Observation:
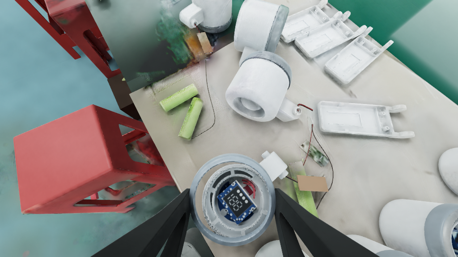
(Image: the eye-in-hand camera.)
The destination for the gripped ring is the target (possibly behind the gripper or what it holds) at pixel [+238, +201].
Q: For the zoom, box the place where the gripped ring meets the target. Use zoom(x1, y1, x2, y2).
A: zoom(160, 87, 330, 257)
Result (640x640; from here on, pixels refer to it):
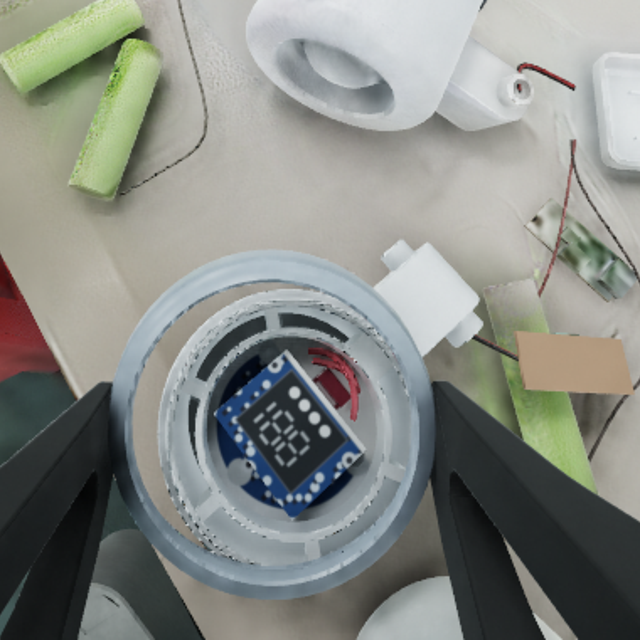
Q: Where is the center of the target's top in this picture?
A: (293, 430)
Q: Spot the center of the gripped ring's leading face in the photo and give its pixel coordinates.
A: (271, 407)
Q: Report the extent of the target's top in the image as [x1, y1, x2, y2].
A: [167, 300, 421, 577]
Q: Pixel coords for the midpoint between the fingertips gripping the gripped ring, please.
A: (271, 408)
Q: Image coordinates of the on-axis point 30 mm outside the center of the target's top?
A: (305, 452)
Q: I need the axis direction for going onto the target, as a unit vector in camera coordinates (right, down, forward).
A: [0.00, 0.32, 0.95]
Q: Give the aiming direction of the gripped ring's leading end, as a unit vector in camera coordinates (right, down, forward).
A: [0.01, 0.11, 0.99]
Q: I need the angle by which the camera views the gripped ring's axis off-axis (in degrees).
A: 17°
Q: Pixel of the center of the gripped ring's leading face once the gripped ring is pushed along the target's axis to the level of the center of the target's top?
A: (270, 404)
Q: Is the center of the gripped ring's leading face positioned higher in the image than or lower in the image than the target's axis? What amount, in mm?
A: higher, 4.9 mm
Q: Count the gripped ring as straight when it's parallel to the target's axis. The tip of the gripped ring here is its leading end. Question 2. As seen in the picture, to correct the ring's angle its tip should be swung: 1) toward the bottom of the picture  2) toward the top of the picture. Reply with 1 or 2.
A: 1
